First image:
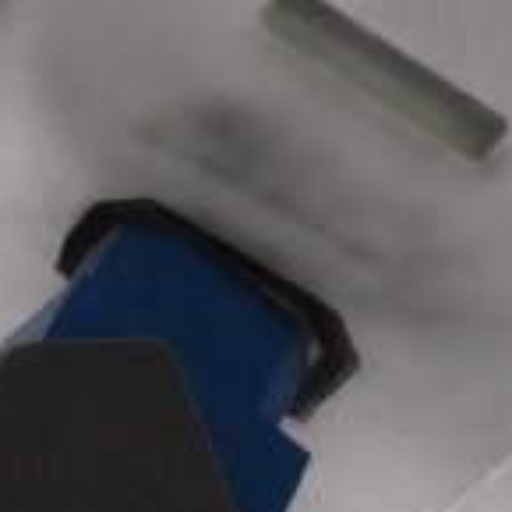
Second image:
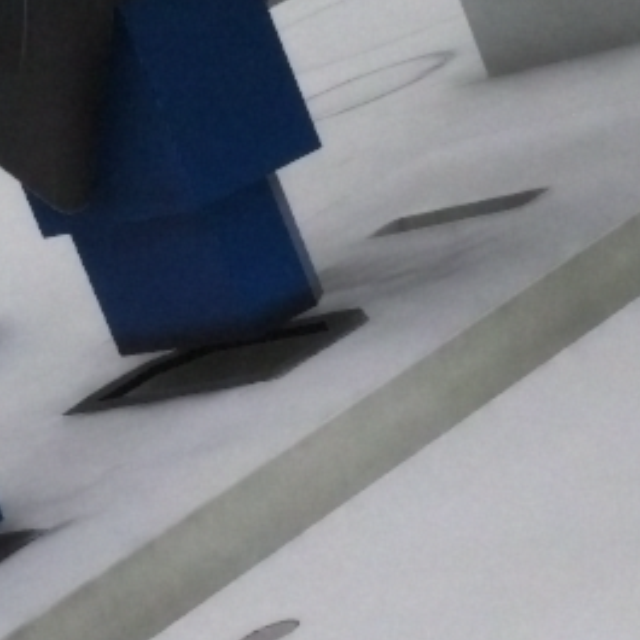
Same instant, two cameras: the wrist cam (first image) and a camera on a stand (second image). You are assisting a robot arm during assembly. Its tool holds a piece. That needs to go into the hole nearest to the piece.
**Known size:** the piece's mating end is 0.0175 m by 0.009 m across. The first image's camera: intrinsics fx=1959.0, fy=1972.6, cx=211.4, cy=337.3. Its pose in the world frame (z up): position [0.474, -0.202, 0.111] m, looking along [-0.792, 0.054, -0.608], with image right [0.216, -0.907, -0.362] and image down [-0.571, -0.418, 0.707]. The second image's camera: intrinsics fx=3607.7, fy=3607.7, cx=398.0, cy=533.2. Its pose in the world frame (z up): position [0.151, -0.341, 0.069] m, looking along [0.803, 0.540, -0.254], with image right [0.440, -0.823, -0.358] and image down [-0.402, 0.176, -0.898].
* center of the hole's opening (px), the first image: (210, 302)
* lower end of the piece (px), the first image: (209, 298)
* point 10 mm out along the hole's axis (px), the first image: (160, 399)
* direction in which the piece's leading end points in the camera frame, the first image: [0.37, -0.69, 0.62]
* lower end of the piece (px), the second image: (232, 322)
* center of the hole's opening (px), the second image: (224, 359)
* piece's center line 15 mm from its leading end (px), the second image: (154, 129)
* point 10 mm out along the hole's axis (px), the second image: (172, 230)
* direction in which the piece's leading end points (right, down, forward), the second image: [0.36, 0.90, 0.23]
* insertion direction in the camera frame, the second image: [0.36, 0.90, 0.25]
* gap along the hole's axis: 1.8 mm
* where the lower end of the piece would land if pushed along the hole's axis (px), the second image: (241, 345)
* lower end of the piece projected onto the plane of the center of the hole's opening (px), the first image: (218, 281)
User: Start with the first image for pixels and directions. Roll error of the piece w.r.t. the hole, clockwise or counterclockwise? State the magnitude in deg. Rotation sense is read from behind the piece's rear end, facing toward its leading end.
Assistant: 9.8 deg clockwise
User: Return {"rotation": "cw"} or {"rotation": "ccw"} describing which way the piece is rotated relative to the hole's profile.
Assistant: {"rotation": "cw"}
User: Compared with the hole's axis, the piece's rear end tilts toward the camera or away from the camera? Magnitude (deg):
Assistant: 0.9 deg toward
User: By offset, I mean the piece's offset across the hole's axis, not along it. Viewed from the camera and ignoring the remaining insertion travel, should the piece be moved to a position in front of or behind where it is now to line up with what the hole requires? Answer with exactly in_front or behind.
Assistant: behind
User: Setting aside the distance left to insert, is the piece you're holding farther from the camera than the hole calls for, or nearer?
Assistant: Nearer
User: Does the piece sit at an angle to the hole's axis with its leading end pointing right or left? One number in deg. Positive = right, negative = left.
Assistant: 0.7
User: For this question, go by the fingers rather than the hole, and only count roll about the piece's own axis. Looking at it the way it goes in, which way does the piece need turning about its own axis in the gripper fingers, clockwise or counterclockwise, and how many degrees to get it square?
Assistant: 3.2° counterclockwise
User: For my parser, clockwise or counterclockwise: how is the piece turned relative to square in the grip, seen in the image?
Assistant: clockwise
